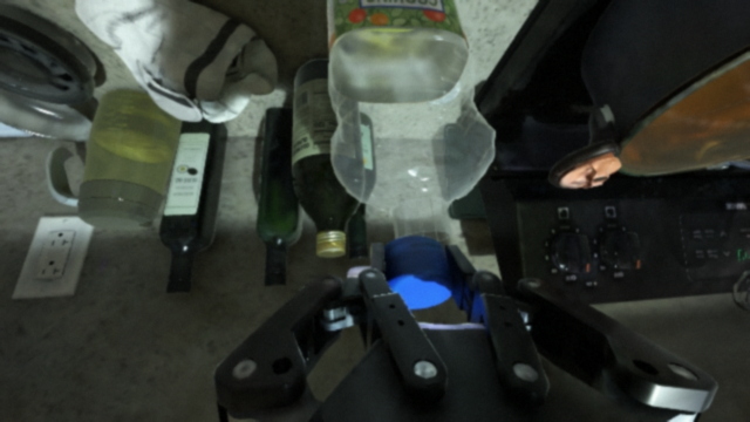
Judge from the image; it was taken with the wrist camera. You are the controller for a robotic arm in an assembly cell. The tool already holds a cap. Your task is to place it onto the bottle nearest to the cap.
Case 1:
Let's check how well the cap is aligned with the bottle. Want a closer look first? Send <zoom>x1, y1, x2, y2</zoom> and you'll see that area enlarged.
<zoom>360, 170, 500, 310</zoom>
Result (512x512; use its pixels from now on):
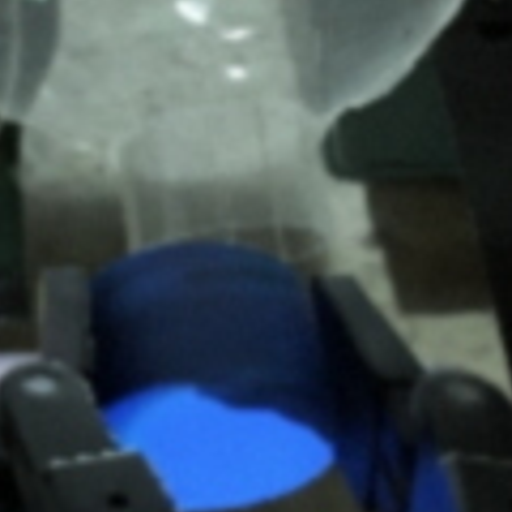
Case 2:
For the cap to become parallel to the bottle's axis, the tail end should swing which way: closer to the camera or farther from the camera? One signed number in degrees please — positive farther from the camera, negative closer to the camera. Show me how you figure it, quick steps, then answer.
If it were straight, the cap would be seen about 80° from end-on
It's seen about 55° from end-on
Its tail end leans 80 - 55 = 25° closer to the camera, so its leading end points farther from the camera
Answer: 25
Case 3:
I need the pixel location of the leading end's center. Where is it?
[188, 313]
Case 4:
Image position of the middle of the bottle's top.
[230, 251]
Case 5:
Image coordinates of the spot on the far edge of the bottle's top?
[231, 273]
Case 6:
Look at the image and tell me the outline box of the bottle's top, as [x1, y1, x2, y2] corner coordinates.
[130, 222, 333, 275]
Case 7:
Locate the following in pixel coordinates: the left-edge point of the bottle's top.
[129, 263]
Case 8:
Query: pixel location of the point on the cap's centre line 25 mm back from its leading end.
[204, 446]
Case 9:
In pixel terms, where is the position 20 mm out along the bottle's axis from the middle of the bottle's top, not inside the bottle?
[247, 365]
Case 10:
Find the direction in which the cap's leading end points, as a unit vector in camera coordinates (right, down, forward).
[-0.01, -0.71, 0.70]
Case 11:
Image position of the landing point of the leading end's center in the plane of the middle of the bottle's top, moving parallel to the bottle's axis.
[181, 256]
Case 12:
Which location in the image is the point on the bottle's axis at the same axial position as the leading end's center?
[238, 309]
